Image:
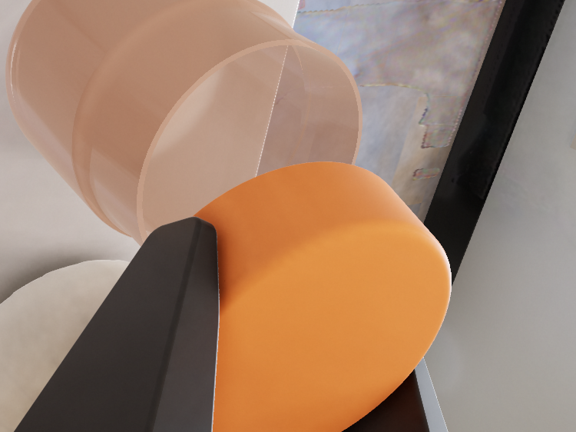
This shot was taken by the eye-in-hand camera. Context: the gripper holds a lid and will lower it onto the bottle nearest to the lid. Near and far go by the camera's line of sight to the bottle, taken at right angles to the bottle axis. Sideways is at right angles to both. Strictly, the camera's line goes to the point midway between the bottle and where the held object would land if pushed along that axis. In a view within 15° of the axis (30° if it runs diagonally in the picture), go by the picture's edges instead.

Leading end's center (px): (278, 285)
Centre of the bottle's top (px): (262, 168)
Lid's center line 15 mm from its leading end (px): (315, 343)
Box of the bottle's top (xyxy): [136, 38, 363, 284]
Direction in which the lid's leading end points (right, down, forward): [-0.49, -0.52, 0.70]
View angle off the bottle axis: 47°
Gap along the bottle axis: 6.7 mm
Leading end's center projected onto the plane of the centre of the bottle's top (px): (258, 266)
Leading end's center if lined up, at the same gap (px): (284, 185)
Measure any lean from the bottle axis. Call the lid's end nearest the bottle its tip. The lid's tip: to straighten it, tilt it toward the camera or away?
Toward, by 4°.
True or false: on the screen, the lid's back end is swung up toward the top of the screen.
False
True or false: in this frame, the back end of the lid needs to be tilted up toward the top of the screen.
True
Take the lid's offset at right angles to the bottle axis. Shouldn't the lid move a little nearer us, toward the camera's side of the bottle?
Yes
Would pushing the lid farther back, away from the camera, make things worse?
Yes
